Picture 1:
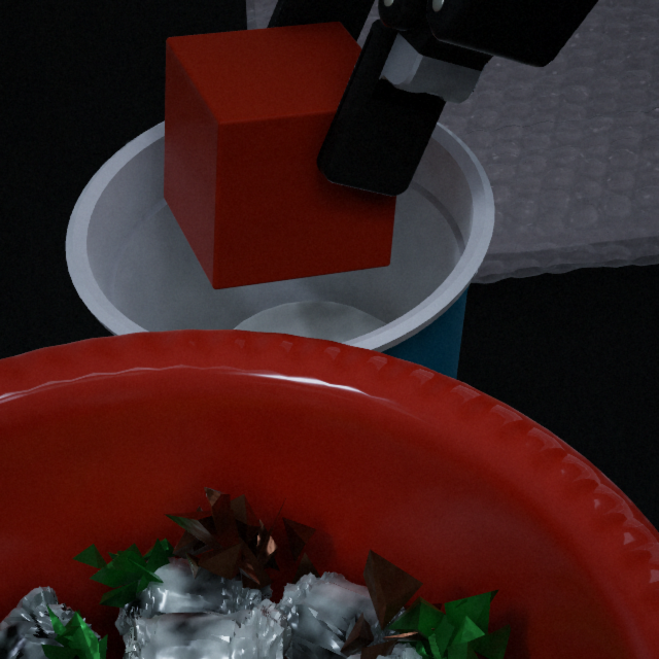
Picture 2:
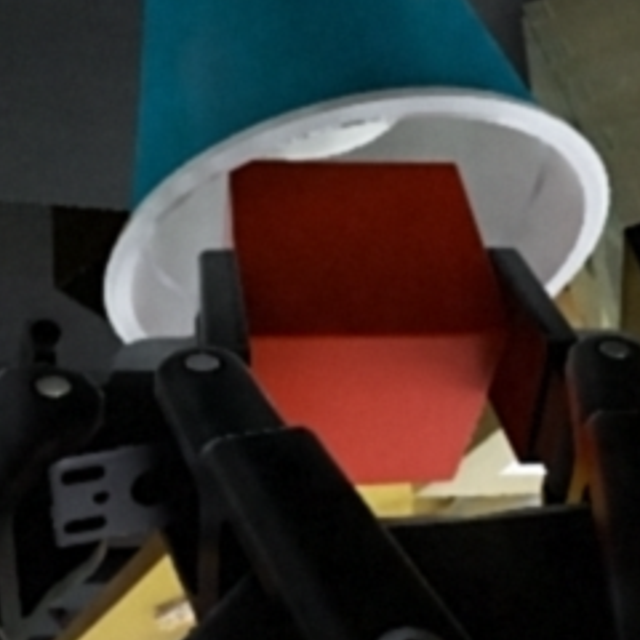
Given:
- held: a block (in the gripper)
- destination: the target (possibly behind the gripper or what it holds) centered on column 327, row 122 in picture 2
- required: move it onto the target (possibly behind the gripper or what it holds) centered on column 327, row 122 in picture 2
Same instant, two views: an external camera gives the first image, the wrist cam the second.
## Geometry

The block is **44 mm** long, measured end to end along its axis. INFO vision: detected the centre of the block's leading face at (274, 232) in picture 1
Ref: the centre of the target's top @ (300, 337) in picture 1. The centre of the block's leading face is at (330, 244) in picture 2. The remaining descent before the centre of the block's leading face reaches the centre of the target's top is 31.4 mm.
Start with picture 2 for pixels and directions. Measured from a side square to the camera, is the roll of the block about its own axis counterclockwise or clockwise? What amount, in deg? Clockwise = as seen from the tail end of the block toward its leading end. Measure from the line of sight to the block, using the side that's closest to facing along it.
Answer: 14 deg clockwise
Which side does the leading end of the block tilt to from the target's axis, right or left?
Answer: right
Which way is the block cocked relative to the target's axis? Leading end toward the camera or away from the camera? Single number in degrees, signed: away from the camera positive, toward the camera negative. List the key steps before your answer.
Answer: Leading end at (330, 244)
30 mm back along its center line: (349, 358)
If it were straight, that would be at (362, 375)
The difference has a component of 15.8 px toward the camera
At about 2.36 px/mm, that's 15.8 / 2.36 = 6.7 mm
Its tail end leans asin(6.7 / 30) = 13° that way, so its leading end points away from the camera
Final answer: 13
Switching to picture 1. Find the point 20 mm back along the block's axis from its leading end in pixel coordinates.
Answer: (278, 159)
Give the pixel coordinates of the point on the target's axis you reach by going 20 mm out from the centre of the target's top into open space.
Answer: (292, 279)
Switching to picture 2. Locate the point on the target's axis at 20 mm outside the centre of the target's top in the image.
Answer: (346, 193)
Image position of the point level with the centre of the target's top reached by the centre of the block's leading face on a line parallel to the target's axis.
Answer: (302, 128)
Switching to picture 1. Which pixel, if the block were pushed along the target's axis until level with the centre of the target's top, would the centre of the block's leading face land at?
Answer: (288, 325)
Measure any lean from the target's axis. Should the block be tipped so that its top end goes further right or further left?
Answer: left
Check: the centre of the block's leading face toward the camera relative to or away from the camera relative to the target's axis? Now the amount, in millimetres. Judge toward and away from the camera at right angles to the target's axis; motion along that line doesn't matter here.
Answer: 5.0 mm away
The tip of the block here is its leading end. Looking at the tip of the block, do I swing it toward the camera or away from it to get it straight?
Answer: Away
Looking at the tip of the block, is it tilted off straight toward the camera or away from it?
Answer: Toward
